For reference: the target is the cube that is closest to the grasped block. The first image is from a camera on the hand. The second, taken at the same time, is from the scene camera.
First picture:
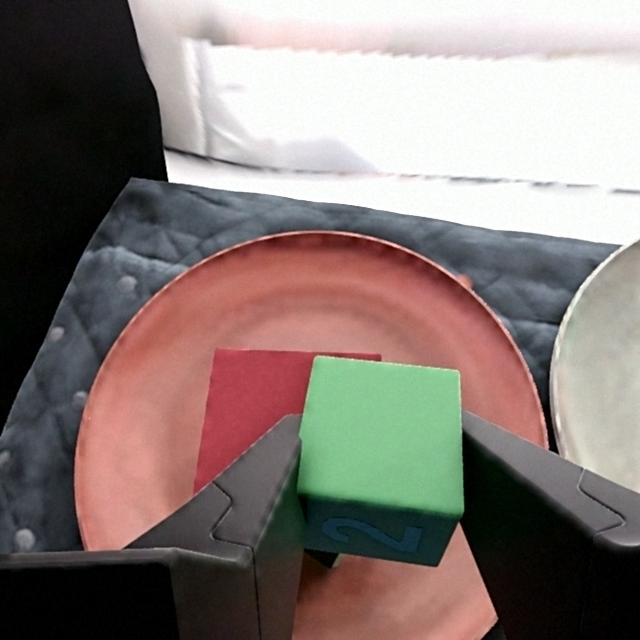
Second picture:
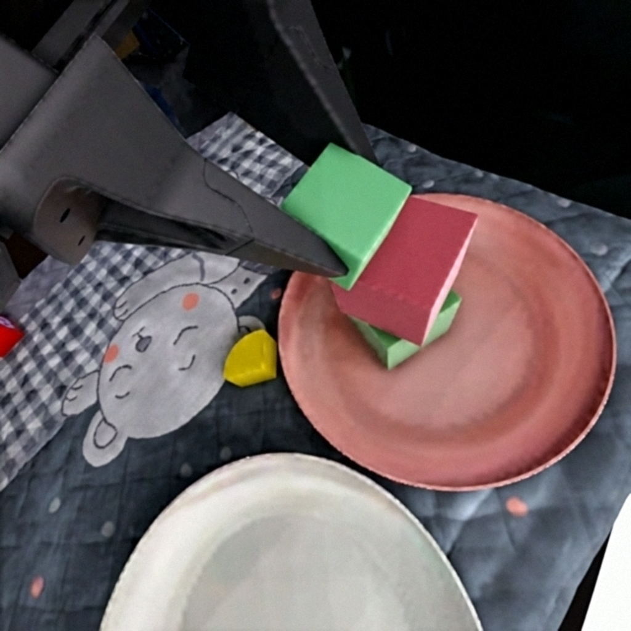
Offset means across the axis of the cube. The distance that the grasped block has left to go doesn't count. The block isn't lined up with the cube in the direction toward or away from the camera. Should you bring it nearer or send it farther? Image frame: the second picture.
Farther
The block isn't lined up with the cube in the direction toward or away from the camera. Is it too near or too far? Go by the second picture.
Too near
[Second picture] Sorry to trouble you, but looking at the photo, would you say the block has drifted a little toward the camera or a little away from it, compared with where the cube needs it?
toward
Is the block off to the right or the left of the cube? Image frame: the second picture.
It's off to the left.
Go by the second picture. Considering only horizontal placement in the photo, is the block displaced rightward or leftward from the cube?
It's displaced leftward.
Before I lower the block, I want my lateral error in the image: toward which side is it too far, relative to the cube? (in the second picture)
The left.
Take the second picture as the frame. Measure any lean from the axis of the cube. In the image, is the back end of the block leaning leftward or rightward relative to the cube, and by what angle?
Rightward, 14°
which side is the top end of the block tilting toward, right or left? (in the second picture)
right
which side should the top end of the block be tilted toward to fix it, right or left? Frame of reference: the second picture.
left
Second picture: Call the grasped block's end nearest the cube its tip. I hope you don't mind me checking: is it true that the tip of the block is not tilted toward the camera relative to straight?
Yes
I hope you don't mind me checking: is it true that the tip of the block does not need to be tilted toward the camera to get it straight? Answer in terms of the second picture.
No
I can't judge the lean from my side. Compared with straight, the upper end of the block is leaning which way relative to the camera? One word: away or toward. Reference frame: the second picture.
toward
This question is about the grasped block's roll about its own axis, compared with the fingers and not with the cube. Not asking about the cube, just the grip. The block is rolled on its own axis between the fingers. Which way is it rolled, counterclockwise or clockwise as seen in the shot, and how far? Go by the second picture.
Clockwise, 10°
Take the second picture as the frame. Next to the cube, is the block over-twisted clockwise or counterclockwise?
clockwise
